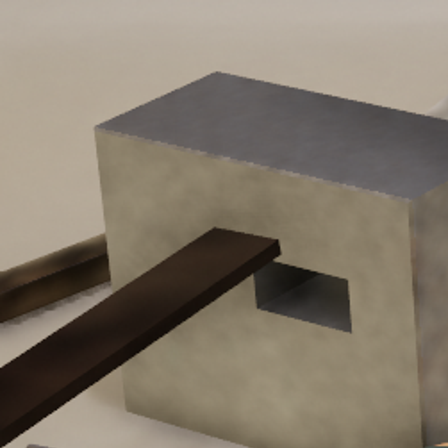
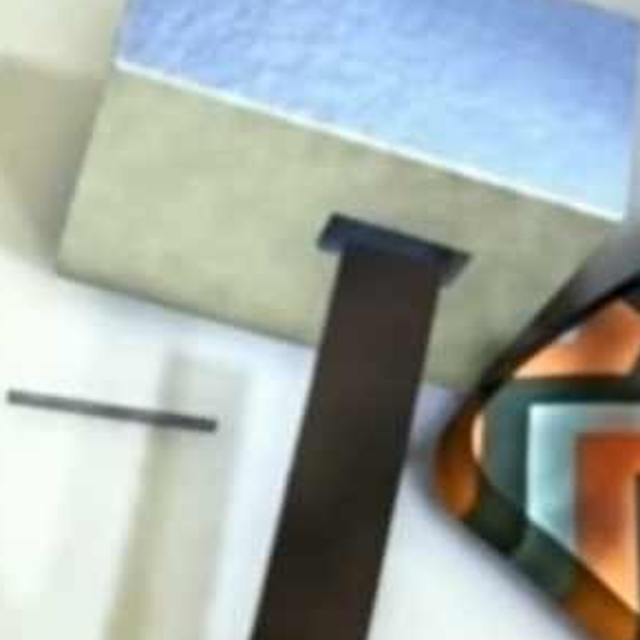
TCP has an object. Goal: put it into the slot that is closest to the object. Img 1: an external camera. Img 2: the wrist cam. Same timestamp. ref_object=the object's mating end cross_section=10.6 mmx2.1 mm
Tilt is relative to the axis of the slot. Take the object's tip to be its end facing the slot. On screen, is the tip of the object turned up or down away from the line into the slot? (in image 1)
up
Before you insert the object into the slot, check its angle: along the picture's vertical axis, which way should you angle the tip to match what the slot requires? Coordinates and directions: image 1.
Down
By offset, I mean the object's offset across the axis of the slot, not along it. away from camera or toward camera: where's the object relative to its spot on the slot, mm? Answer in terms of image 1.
toward camera, 3.3 mm
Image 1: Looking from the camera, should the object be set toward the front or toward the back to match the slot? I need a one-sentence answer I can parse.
It should be set toward the back.
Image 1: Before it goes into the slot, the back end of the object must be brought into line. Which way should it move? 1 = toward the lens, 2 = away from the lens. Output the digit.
1
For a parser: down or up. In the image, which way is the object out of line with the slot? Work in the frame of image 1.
up
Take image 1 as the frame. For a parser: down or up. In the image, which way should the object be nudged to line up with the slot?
down
